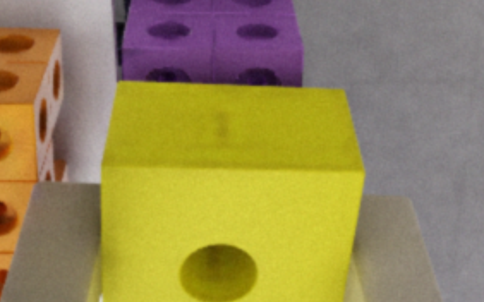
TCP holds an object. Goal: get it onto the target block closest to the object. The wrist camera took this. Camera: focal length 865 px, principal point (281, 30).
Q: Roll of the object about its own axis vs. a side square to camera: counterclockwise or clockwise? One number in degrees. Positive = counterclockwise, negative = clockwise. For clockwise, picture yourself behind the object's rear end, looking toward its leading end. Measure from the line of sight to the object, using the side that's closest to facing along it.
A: -4.1
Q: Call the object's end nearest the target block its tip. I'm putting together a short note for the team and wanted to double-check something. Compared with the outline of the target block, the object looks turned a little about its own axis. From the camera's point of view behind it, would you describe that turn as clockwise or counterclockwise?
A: Clockwise
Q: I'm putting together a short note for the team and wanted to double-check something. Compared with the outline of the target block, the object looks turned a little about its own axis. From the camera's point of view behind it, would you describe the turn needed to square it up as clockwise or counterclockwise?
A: Counterclockwise
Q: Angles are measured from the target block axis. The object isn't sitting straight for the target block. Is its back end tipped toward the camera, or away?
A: Away
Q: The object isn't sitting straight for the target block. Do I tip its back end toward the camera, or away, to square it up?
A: Toward
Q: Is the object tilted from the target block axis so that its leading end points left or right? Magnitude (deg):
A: Right, 0.8 degrees
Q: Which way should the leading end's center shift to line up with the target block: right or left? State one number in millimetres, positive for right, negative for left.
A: -3.1
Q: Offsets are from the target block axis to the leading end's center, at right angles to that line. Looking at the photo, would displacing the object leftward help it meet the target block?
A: Yes
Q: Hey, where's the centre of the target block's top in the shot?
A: (211, 160)
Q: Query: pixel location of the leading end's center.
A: (225, 181)
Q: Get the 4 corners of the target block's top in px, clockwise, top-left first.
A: (119, 46), (305, 48), (291, 260), (125, 262)
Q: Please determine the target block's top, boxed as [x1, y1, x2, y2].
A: [119, 46, 305, 262]
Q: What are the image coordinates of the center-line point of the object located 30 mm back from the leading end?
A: (226, 275)
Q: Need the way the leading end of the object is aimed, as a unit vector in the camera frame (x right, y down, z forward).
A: [-0.07, -0.46, 0.88]
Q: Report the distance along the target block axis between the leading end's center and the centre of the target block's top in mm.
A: 8.6 mm
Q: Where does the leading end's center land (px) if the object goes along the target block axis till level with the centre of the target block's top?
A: (224, 161)
